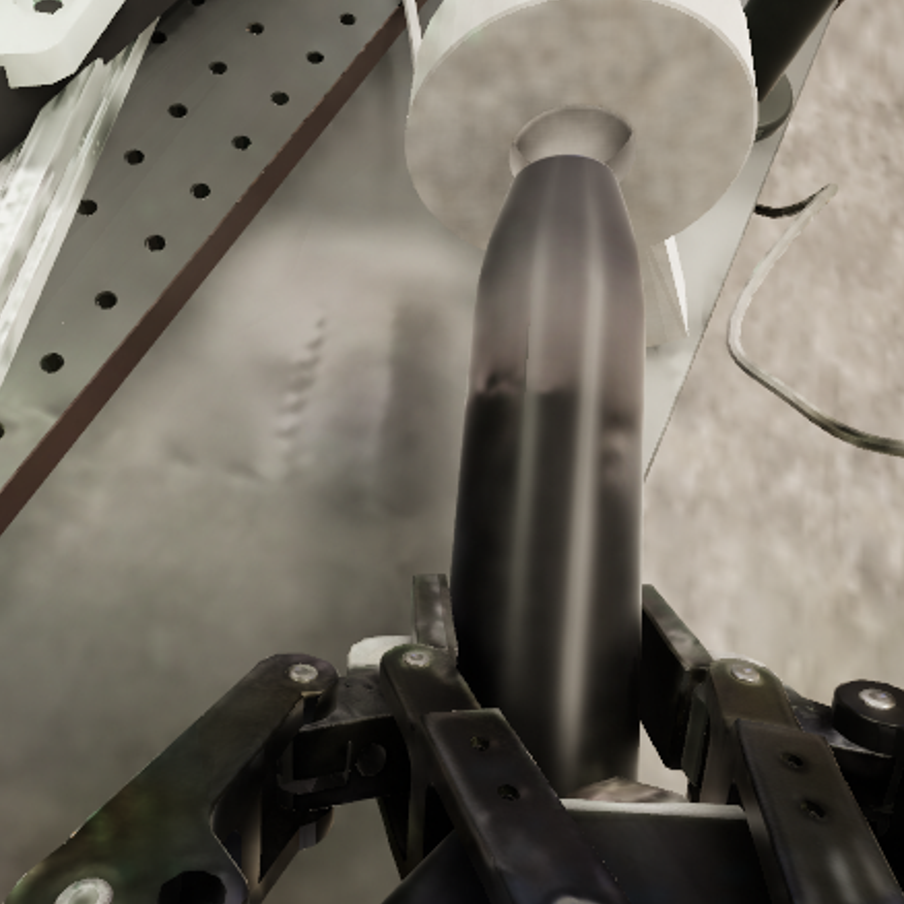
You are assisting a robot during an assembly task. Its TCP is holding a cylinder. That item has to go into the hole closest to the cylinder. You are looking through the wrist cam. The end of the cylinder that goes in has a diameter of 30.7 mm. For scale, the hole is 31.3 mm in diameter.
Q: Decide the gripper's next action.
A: Tilt the cylinder's back end 10 deg towards the camera, pivoting on its leading end. Move the cylinder 2 mm right and 3 mm away from the camera. Then slide it straight in.
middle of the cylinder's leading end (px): (563, 182)
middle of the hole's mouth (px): (571, 156)
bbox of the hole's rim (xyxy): [509, 104, 636, 202]
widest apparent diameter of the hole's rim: 128 px
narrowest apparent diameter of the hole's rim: 96 px
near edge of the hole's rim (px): (572, 104)
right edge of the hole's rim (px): (636, 152)
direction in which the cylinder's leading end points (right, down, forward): [0.10, -0.96, 0.25]
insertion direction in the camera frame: [0.11, -0.90, 0.43]
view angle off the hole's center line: 43 deg
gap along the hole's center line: 12 mm
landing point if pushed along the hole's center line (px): (564, 148)
